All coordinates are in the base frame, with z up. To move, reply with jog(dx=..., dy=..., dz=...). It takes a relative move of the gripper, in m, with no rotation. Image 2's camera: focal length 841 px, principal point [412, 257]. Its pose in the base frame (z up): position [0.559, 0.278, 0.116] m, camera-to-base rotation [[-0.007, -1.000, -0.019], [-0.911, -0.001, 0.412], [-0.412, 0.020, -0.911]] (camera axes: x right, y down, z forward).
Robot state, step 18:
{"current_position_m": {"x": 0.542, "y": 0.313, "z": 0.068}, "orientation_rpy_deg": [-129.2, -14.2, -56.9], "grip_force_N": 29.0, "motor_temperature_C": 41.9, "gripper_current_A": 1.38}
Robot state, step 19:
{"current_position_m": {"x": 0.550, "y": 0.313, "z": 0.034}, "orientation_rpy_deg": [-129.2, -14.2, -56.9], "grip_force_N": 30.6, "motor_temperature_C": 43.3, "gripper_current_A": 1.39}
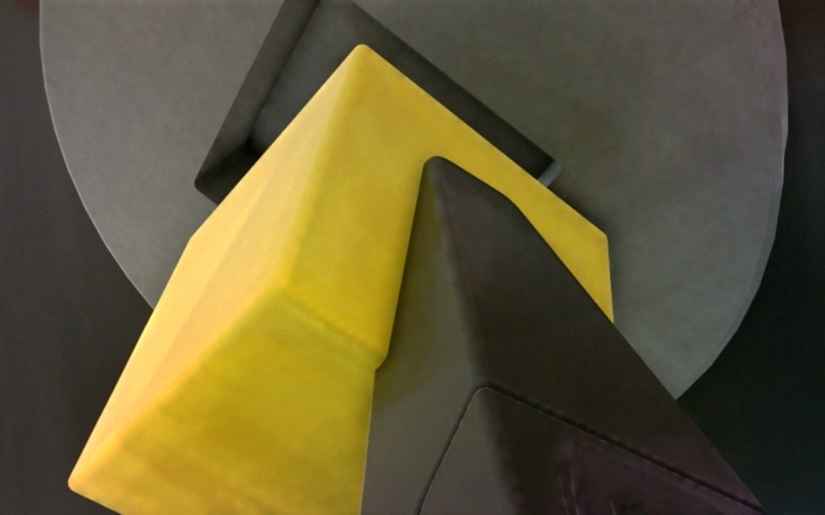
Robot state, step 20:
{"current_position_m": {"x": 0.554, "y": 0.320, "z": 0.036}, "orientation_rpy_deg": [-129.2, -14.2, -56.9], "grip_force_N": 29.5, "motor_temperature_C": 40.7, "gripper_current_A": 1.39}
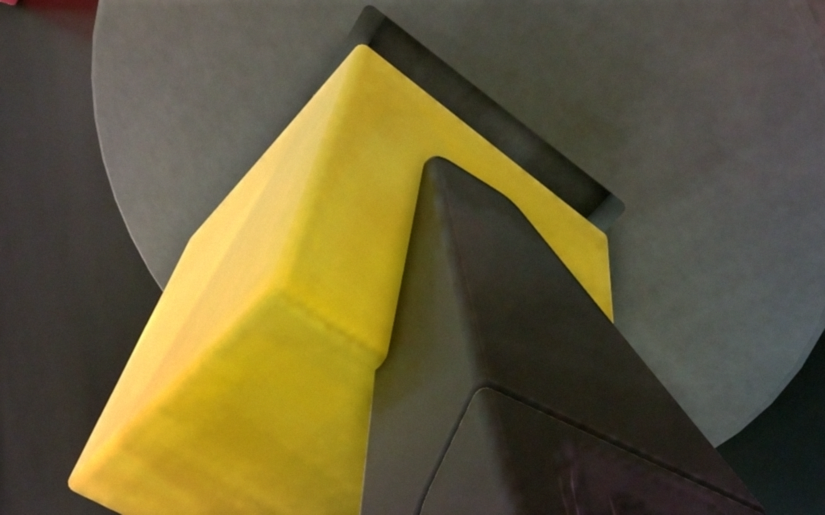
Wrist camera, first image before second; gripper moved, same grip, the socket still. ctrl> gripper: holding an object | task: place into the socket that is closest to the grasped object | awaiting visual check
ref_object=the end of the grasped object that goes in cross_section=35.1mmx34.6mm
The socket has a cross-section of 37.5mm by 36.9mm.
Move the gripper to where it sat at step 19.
jog(dx=-0.004, dy=-0.007, dz=-0.002)
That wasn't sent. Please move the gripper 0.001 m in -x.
jog(dx=-0.001, dy=0.000, dz=0.000)
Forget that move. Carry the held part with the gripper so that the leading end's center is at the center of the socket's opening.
jog(dx=0.003, dy=0.001, dz=-0.009)
